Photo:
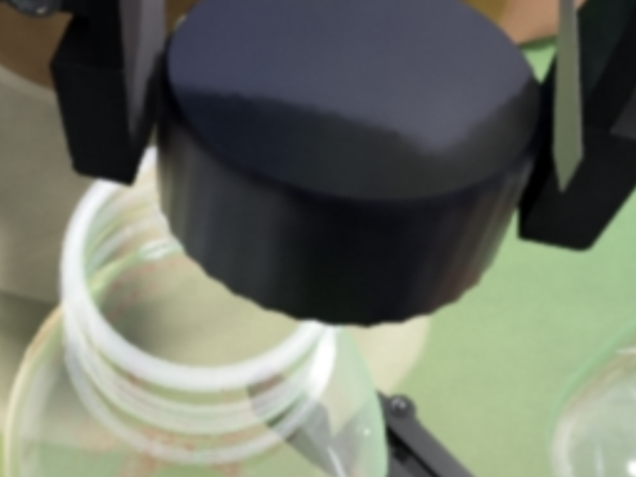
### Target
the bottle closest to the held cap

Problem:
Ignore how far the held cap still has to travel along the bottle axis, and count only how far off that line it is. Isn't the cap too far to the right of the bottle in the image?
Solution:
Yes
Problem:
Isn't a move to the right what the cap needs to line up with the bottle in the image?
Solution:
No
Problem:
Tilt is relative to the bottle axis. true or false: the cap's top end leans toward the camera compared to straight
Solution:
false
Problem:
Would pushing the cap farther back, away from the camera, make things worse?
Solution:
Yes
